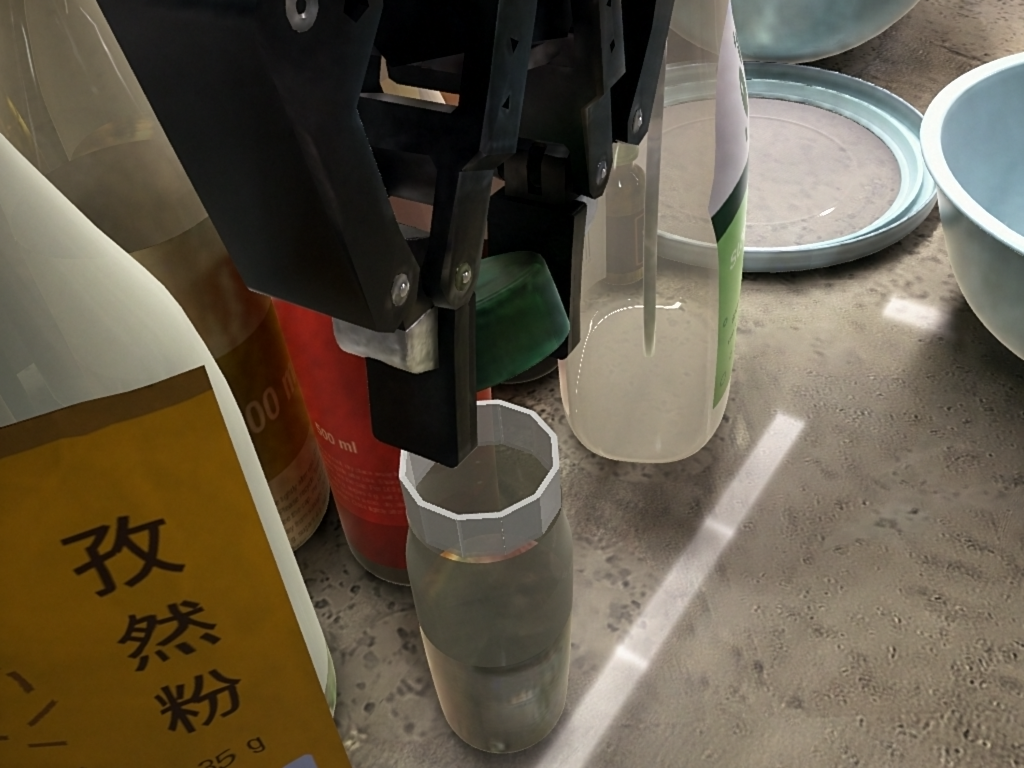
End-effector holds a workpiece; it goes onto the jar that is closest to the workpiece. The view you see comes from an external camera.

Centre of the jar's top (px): [479, 456]
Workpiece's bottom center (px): [482, 360]
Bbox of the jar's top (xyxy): [399, 400, 559, 520]
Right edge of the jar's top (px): [559, 445]
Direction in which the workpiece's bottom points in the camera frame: [0.36, 0.87, 0.35]
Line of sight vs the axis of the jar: 43 deg
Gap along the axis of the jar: 18.9 mm
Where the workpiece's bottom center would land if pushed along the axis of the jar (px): [489, 421]
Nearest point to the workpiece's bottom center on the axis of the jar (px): [470, 396]

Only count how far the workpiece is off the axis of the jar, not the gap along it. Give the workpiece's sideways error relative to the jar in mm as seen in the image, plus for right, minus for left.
+3.5 mm

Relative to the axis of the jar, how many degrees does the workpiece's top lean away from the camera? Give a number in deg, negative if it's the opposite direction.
23

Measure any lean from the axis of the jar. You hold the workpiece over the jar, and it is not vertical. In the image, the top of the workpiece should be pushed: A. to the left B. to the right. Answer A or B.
B

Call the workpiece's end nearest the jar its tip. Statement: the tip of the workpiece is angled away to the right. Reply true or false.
true

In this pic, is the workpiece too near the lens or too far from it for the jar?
Too far
